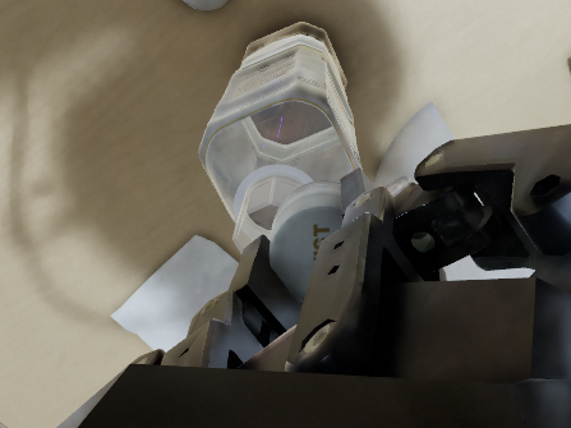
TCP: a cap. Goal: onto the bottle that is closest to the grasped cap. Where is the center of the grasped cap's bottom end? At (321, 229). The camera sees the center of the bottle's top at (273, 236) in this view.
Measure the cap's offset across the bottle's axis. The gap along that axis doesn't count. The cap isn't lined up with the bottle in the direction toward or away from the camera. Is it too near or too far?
Too near

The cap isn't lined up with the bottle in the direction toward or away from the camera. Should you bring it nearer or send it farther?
Farther

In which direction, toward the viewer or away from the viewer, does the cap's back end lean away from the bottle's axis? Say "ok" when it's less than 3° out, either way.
toward

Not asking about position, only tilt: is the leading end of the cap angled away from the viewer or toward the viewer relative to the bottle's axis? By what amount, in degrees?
11° away
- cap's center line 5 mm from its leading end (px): (321, 235)
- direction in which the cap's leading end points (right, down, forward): [-0.10, -0.16, 0.98]
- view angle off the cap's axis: 19°
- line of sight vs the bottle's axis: 31°
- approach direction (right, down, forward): [-0.10, -0.34, 0.93]
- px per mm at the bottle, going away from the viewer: 2.7
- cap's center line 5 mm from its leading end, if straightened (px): (321, 237)
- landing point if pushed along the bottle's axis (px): (321, 220)
